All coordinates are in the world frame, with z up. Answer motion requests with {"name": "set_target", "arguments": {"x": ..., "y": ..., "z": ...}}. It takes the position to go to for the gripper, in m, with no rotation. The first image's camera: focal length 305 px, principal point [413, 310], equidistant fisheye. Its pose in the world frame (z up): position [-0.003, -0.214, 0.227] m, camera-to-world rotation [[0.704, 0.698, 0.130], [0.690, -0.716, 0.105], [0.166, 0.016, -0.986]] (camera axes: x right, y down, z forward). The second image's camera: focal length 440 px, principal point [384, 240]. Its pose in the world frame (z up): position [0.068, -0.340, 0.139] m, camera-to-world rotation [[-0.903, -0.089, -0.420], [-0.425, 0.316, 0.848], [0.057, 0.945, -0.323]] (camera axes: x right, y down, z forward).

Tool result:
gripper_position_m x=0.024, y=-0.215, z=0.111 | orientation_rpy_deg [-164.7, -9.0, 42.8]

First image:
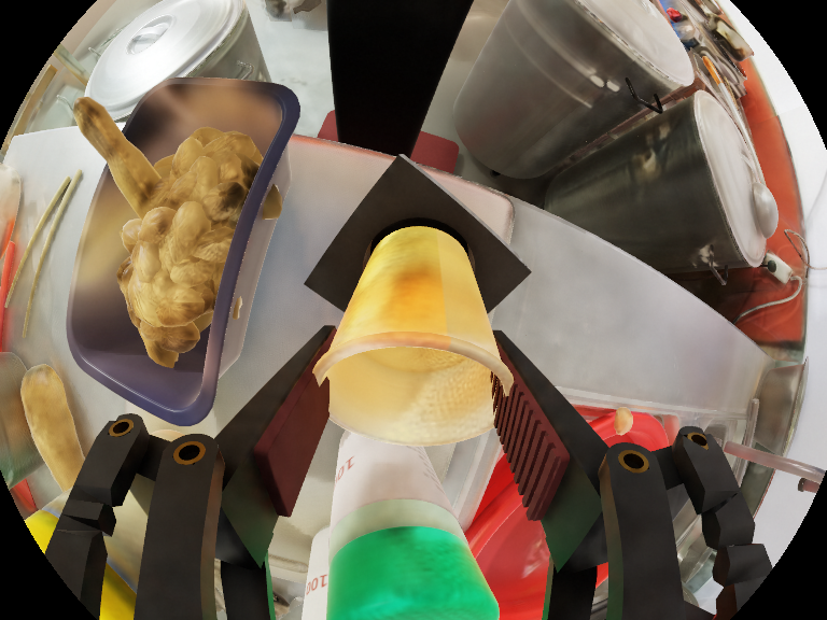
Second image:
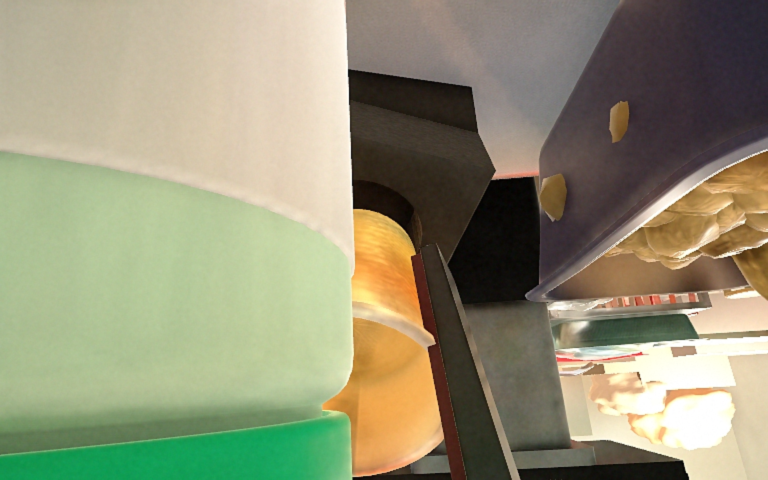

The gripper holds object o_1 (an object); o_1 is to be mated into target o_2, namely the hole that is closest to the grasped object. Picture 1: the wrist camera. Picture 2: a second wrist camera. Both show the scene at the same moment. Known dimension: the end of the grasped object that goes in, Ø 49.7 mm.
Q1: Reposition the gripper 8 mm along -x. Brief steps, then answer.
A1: Now at x=0.024, y=-0.215, z=0.111
Move by x=-0.008, y=0.000, z=0.000
x: 0.024 - 0.008 = 0.016
y: -0.215 + 0.000 = -0.215
z: 0.111 + 0.000 = 0.111
=> {"name": "set_target", "arguments": {"x": 0.016, "y": -0.215, "z": 0.111}}

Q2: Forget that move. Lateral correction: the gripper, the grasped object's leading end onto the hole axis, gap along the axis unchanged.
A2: {"name": "set_target", "arguments": {"x": 0.027, "y": -0.218, "z": 0.108}}

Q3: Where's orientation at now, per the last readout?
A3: [-164.7, -9.0, 42.8]
